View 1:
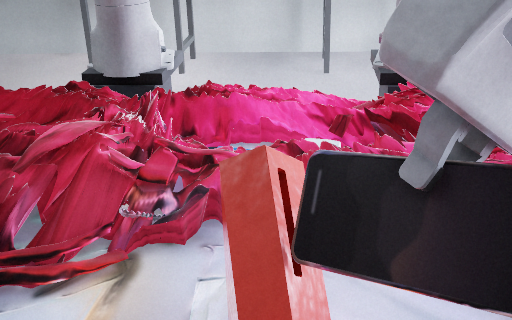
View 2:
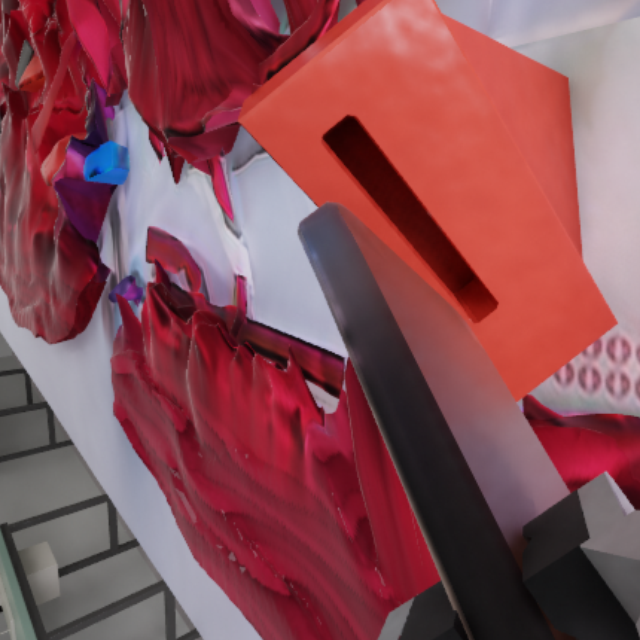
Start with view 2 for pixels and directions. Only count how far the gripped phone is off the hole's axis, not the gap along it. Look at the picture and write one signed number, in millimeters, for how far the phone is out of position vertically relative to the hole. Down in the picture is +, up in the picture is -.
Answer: +3.3 mm
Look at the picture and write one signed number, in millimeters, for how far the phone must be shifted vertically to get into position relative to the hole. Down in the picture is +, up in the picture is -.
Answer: -3.3 mm
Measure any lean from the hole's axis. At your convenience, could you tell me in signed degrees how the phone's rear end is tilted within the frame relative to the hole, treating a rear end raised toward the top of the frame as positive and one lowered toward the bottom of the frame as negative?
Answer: -22°
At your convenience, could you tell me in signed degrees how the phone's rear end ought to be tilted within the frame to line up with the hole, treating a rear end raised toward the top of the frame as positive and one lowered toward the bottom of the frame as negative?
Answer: +22°
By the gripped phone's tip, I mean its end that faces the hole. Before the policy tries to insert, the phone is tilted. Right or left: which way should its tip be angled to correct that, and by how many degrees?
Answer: Right, 10 degrees
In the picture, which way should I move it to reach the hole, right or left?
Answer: right
